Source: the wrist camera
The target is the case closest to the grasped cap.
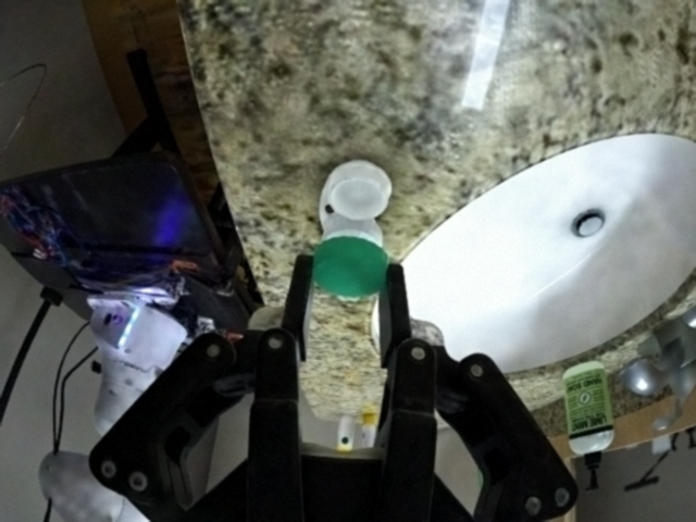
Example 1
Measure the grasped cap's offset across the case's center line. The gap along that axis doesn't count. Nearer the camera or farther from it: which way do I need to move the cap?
Nearer the camera.
